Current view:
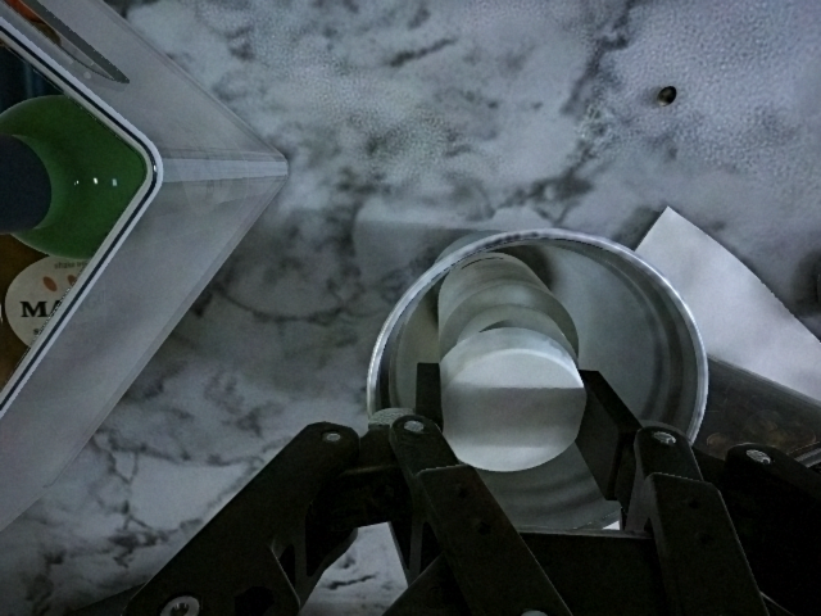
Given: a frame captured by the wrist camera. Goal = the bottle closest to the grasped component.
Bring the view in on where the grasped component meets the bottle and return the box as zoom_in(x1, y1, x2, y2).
zoom_in(340, 230, 660, 550)
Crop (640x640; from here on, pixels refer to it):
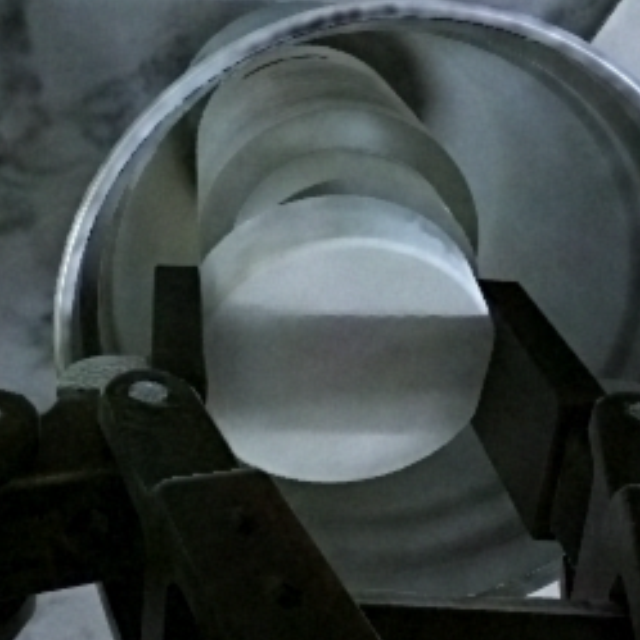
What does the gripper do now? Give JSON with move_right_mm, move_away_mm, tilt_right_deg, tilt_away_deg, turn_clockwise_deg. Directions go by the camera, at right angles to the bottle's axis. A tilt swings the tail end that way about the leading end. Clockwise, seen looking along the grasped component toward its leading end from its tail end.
{"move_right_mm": 5.4, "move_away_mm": -0.3, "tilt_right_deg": 2, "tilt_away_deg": -12, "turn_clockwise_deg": 0}
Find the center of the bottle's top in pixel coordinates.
x=354, y=293
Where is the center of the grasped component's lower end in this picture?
x=328, y=319
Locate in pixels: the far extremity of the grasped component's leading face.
x=365, y=424
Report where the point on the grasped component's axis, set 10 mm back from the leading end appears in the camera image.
x=338, y=358
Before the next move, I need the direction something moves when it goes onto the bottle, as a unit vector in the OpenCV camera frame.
[0.05, -0.27, 0.96]
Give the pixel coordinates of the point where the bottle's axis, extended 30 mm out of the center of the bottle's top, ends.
x=386, y=380
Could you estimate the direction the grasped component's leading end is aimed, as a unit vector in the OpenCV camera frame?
[0.01, -0.46, 0.89]
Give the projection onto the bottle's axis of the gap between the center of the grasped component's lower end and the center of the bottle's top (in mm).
6.0
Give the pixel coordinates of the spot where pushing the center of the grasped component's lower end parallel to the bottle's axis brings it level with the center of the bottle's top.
x=323, y=304
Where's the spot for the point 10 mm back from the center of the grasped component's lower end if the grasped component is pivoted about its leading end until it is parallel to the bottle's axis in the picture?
x=336, y=347
